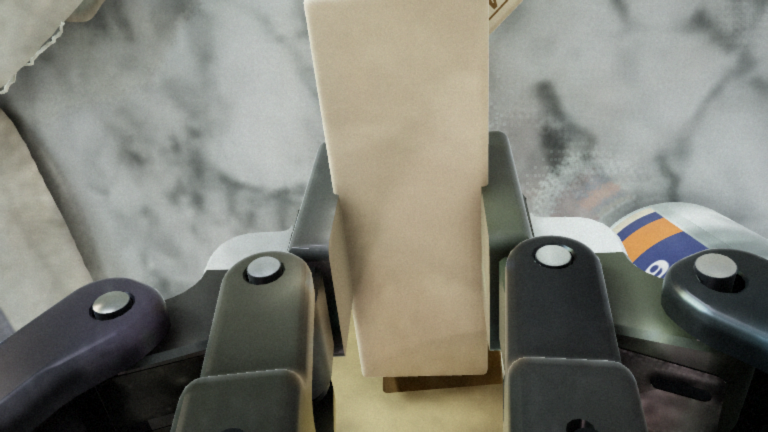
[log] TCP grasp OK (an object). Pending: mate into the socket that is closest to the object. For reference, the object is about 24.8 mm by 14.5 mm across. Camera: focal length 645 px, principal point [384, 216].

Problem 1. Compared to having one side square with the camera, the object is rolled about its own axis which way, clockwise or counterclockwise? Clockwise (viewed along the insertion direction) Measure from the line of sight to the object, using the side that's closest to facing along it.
Clockwise
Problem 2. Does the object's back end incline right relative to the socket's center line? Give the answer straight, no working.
Yes
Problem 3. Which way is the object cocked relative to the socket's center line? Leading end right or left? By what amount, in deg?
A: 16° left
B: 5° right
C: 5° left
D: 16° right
C
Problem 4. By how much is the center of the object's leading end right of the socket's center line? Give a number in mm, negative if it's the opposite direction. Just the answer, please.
-3
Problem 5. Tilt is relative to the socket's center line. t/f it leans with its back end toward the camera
false
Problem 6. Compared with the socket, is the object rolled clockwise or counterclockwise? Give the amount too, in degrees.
1° clockwise
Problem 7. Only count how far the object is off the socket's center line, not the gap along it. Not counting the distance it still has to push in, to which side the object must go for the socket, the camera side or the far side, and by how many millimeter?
To the far side, 1 mm.
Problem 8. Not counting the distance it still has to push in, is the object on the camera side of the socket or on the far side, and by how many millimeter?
On the camera side, 1 mm.
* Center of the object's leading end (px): [424, 350]
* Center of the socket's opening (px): [442, 358]
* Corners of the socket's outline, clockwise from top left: [383, 335], [498, 325], [506, 383], [382, 393]
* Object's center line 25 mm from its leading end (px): [417, 255]
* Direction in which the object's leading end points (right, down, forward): [0.09, 0.82, 0.57]
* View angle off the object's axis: 43°
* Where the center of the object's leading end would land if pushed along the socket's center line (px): [427, 366]
